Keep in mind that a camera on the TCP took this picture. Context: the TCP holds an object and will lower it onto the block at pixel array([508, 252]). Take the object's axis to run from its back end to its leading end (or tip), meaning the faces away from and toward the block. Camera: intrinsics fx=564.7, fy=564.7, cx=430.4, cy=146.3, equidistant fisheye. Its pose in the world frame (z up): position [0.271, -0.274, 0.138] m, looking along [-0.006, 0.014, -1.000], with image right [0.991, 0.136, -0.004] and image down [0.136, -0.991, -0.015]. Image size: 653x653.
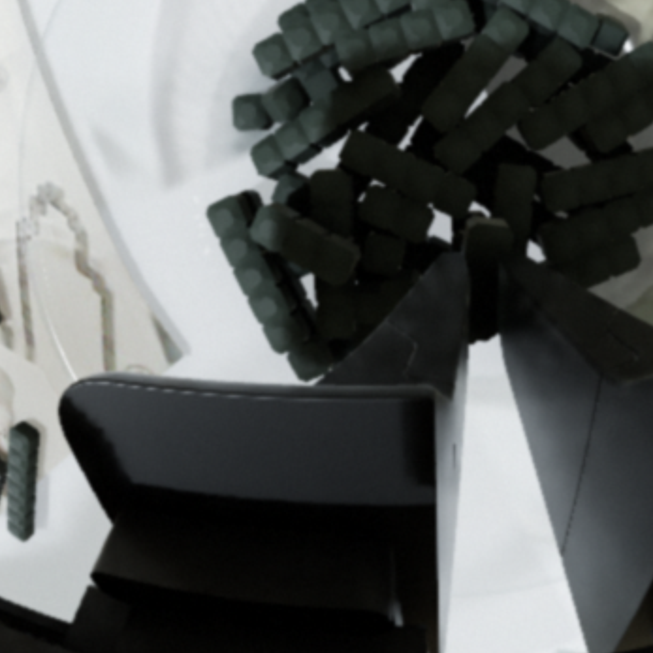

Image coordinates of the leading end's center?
(478, 274)
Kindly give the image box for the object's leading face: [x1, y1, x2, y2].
[448, 214, 509, 329]
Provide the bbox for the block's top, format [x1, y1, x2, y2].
[477, 162, 539, 336]
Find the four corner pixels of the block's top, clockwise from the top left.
(499, 162), (539, 167), (516, 336), (477, 333)
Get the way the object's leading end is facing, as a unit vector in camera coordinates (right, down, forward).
[-0.03, -0.09, 1.00]
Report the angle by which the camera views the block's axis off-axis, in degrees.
12 deg
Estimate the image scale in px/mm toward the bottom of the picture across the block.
4.5
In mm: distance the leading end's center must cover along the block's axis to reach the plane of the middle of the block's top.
Unclear from nearly end-on: roughly 5 to 19 mm. A side view would help.
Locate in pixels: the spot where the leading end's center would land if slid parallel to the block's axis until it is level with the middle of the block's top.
(474, 263)
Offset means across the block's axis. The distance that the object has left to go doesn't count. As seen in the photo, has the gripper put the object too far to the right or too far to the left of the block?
It has put it too far to the left.
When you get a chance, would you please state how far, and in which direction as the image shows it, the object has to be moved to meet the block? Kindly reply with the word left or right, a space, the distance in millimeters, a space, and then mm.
right 7.3 mm
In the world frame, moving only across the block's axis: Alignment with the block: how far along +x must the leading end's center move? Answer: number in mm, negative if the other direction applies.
6.9
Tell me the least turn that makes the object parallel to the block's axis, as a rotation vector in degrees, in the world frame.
[-6, -3, 0]
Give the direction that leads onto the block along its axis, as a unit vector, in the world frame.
[0.00, 0.00, -1.00]
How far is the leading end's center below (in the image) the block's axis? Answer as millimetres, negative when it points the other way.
2.4
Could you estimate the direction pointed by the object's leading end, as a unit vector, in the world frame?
[-0.04, 0.10, -0.99]
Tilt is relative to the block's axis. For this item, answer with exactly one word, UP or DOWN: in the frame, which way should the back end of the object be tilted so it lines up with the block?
UP
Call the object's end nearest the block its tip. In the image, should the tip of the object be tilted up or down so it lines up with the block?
down
